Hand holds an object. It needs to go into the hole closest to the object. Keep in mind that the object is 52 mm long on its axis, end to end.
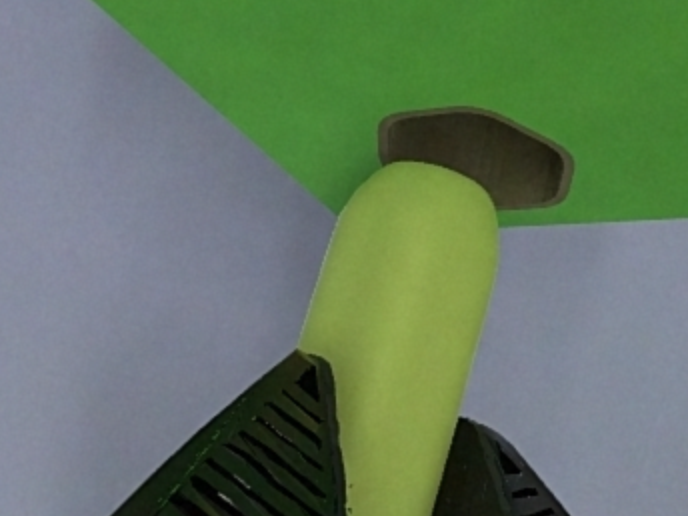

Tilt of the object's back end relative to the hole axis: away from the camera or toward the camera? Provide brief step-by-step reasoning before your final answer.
Leading end at (437, 184)
30 mm back along its center line: (366, 423)
If it were straight, that would be at (382, 421)
The difference has a component of 7.2 px away from the camera
At about 2.35 px/mm, that's 7.2 / 2.35 = 3.1 mm
Its back end leans asin(3.1 / 30) = 6° that way, so its leading end points toward the camera
So: away
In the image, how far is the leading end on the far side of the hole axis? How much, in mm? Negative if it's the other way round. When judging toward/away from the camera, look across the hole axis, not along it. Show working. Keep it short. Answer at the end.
Leading end at (437, 184), hole at (474, 162)
Gap along the axis ≈ 5.2 mm
Pushed straight in, it lands at (445, 146)
Its miss has a component of 9.2 px toward the camera
Scale that way ≈ 3.92 px/mm
Offset = 9.2 / 3.92 = 2.3 mm
So: -2.3
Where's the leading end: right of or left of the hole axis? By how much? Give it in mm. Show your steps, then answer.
Leading end at (437, 184), hole at (474, 162)
Gap along the axis ≈ 5.2 mm
Pushed straight in, it lands at (445, 146)
Its miss has a component of 31.2 px left
Scale that way ≈ 8.22 px/mm
Offset = 31.2 / 8.22 = 3.8 mm
So: left, 3.8 mm
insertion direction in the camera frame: [0.21, -0.92, 0.33]
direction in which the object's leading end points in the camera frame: [0.27, -0.93, 0.24]
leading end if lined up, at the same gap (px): (466, 200)
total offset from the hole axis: 4.5 mm
